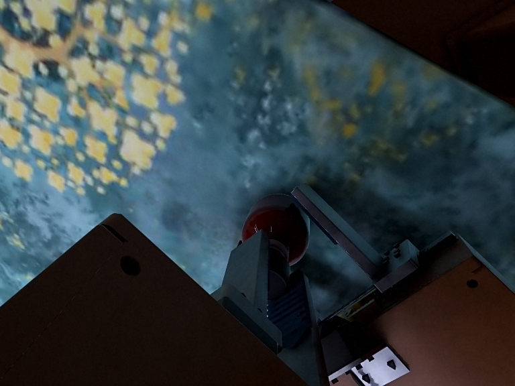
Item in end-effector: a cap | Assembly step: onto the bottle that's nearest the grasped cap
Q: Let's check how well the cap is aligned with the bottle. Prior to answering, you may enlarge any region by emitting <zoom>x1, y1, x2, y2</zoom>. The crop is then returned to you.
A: <zoom>220, 190, 320, 290</zoom>
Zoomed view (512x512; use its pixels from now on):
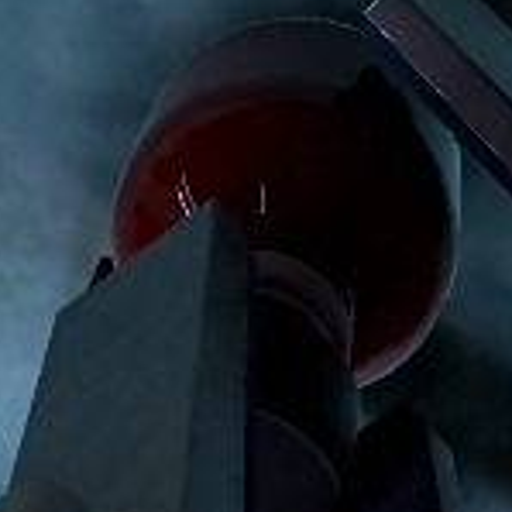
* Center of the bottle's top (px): (254, 357)
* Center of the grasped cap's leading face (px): (244, 393)
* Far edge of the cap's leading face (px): (224, 474)
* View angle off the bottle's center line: 36 degrees
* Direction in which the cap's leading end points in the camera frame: [0.16, -0.46, 0.87]
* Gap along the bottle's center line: 4 mm
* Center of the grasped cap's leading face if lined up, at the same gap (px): (248, 379)
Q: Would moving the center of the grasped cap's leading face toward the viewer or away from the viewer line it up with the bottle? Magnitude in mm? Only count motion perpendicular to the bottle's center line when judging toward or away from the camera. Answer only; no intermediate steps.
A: Toward, 2 mm
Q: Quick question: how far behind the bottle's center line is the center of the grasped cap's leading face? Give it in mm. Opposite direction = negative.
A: +2
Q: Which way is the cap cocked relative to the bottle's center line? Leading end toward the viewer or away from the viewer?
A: Toward
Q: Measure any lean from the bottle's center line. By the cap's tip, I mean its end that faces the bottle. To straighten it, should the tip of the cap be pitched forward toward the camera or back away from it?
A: The tip should be pitched back away from the camera.
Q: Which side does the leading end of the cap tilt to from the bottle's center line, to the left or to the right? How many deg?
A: Left, 2 degrees
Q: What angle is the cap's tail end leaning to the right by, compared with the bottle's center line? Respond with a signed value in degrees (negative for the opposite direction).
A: +2
